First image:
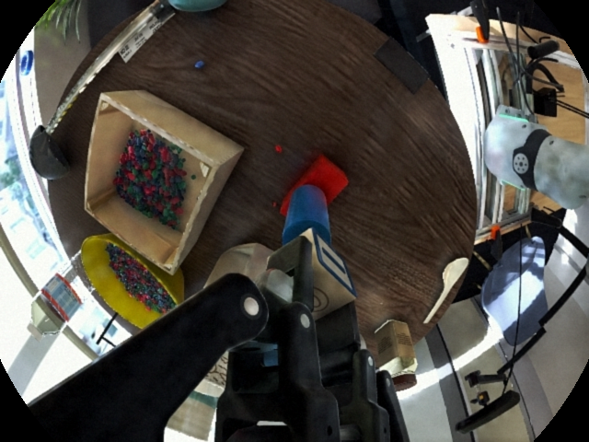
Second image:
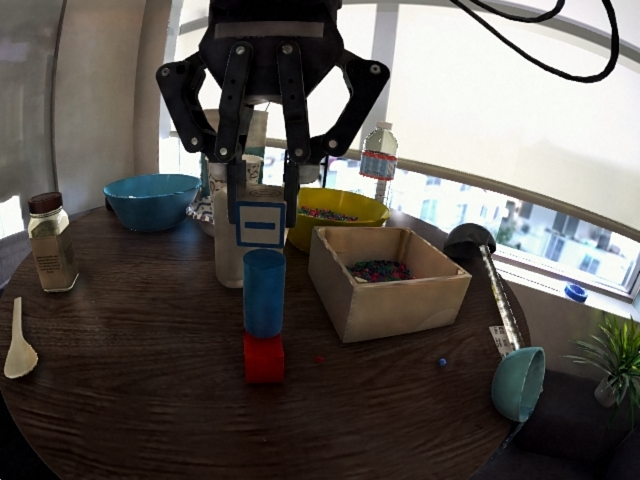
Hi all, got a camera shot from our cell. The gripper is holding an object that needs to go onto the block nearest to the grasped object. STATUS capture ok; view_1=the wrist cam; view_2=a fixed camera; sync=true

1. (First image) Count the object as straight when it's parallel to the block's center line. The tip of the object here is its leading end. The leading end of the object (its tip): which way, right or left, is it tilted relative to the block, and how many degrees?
Left, 6°

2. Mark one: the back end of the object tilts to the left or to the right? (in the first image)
right

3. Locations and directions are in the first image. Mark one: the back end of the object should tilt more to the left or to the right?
left
